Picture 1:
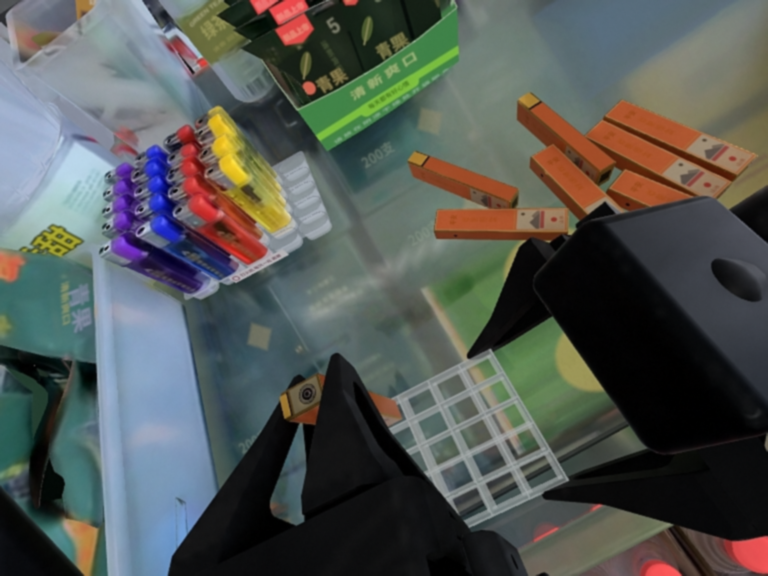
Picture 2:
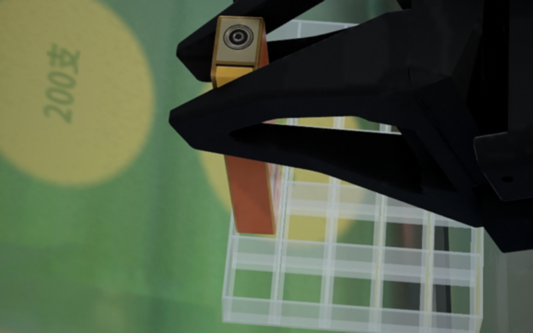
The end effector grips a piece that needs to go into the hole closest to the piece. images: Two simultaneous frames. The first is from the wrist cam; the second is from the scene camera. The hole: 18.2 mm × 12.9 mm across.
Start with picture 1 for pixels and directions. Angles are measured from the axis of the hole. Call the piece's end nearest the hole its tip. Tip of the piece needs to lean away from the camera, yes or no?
Yes

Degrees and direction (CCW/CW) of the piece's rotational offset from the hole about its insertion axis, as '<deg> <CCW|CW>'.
2 CW

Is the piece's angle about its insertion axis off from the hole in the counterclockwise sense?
No.

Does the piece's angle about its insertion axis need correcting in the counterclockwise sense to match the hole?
Yes.
